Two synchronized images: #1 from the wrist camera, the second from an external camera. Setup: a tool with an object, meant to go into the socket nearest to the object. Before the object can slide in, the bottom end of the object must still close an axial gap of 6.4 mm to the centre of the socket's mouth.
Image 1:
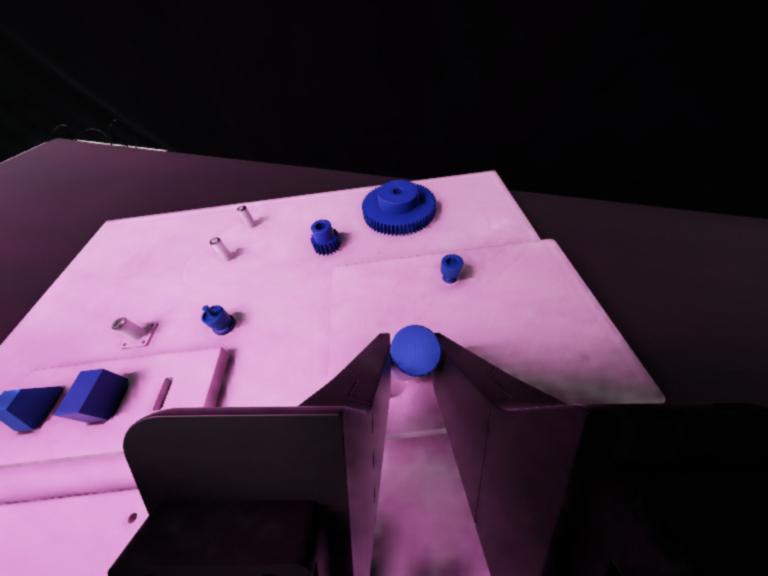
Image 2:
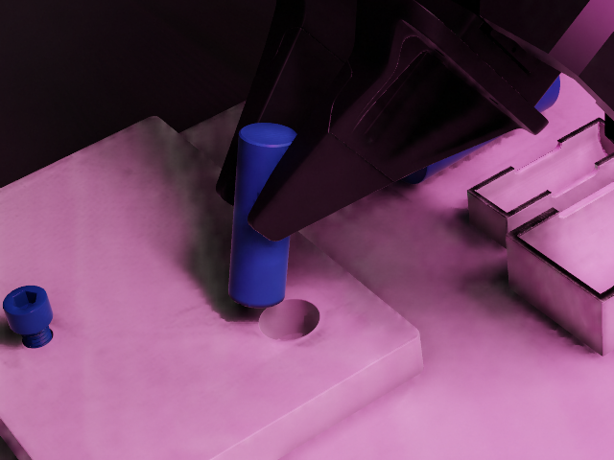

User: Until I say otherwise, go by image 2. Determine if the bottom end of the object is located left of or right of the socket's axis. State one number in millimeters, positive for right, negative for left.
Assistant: -8
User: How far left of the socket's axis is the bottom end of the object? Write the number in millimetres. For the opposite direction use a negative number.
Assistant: +8
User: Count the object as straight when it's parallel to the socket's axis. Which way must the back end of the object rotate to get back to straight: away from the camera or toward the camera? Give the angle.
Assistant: Toward the camera, 11°
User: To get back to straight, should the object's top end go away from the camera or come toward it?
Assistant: Toward
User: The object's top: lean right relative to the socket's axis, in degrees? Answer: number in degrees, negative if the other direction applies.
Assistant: +14
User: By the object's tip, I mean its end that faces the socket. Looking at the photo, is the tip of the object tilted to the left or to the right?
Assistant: To the left.
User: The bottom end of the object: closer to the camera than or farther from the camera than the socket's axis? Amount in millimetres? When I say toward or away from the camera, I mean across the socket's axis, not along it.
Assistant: Farther, 5 mm
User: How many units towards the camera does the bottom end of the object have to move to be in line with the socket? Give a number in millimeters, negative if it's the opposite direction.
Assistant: +5
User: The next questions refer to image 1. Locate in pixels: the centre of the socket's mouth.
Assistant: (389, 379)
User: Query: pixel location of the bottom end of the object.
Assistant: (404, 363)
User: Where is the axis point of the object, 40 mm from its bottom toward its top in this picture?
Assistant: (413, 353)
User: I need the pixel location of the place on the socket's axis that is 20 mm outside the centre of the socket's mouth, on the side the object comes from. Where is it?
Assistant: (386, 363)
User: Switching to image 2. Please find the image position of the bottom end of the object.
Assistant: (256, 295)
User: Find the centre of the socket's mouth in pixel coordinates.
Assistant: (289, 319)
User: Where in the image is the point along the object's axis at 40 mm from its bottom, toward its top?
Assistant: (266, 165)
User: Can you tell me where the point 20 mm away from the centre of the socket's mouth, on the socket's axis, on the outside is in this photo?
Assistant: (278, 265)
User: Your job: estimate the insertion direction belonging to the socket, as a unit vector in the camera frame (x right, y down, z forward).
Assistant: [0.13, 0.77, 0.62]
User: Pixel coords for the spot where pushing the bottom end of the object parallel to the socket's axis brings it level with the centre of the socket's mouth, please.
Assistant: (260, 311)
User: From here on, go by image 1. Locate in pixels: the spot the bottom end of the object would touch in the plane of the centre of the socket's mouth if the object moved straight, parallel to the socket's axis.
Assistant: (405, 368)
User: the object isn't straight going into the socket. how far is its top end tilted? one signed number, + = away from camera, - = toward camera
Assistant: -17°
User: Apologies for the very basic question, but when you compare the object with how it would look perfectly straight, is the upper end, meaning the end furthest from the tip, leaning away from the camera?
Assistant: No
